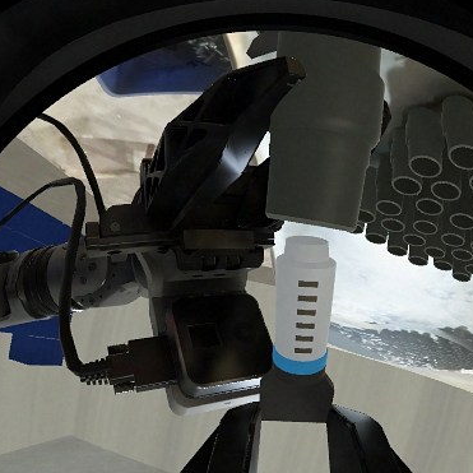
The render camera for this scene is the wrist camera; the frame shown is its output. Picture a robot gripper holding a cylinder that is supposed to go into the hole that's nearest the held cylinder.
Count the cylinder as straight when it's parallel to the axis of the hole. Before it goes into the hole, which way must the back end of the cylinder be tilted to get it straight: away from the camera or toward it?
The back end must be tilted 8° toward the camera.

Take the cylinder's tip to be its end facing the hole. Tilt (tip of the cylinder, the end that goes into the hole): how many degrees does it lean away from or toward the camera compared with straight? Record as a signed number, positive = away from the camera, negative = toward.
-8°

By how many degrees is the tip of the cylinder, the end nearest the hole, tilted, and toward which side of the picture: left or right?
5° to the left
